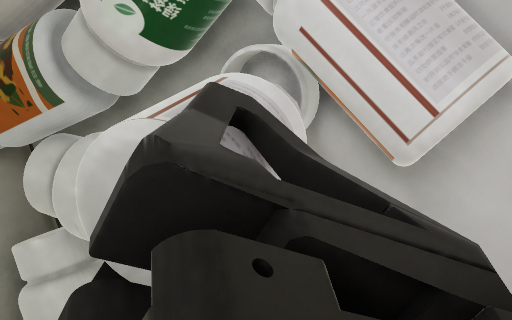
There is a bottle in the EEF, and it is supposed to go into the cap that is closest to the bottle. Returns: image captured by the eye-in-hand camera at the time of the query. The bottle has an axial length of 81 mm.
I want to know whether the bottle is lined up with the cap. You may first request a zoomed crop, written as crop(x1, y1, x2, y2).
crop(110, 10, 380, 280)
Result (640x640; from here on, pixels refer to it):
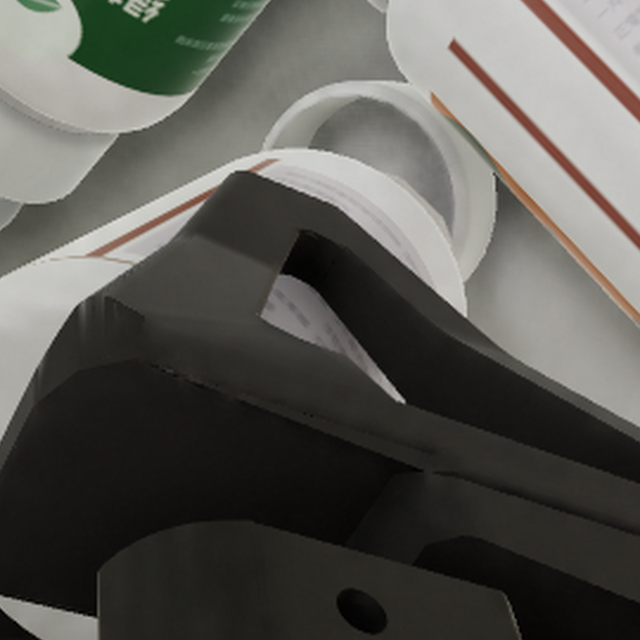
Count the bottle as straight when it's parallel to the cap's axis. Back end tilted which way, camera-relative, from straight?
Toward the camera.
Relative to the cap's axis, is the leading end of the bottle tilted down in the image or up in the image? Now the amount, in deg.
up, 10°
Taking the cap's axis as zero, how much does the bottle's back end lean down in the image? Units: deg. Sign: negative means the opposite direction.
10
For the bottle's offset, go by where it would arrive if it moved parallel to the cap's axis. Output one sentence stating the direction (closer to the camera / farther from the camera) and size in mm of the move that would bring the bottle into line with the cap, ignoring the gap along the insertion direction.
Move it 3 mm farther from the camera.
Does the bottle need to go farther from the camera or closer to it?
Farther from the camera, by 3 mm.
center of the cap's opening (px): [352, 206]
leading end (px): [355, 271]
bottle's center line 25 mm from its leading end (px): [296, 321]
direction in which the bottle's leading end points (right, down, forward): [0.34, -0.34, 0.88]
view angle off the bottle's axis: 26°
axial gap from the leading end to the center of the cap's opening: 9 mm
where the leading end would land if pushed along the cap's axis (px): [381, 263]
